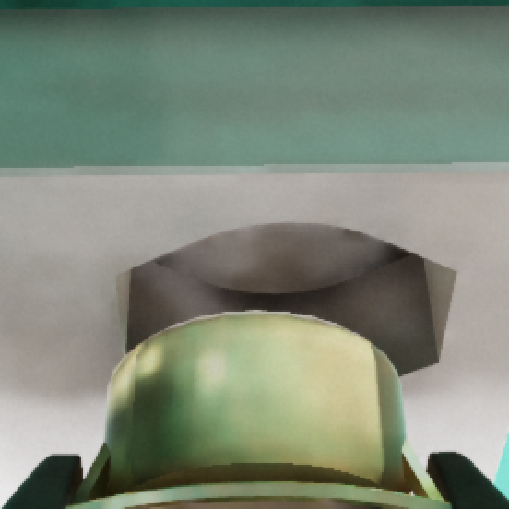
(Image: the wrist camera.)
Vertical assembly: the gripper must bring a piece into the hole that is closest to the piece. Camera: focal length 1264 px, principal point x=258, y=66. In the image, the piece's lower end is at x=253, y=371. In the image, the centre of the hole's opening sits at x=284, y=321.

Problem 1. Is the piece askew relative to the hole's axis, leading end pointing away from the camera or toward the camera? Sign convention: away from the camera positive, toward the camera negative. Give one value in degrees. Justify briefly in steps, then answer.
If it were straight, the piece would be seen about 57° from end-on
It's seen about 62° from end-on
Its rear end leans 62 - 57 = 5° away from the camera, so its leading end points toward the camera
Answer: -5
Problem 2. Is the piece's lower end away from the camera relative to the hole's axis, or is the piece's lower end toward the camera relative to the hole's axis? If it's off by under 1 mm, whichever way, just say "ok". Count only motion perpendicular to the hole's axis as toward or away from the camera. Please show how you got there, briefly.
Leading end at x=253, y=371, hole at x=284, y=321
Gap along the axis ≈ 4.0 mm
Pushed straight in, it lands at x=253, y=335
Its miss has a component of 13.0 px away from the camera
Scale that way ≈ 6.26 px/mm
Offset = 13.0 / 6.26 = 2.1 mm
Answer: away
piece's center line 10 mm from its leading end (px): x=255, y=477
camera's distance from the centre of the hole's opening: 11.9 cm
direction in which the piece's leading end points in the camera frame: [-0.02, -0.75, 0.66]
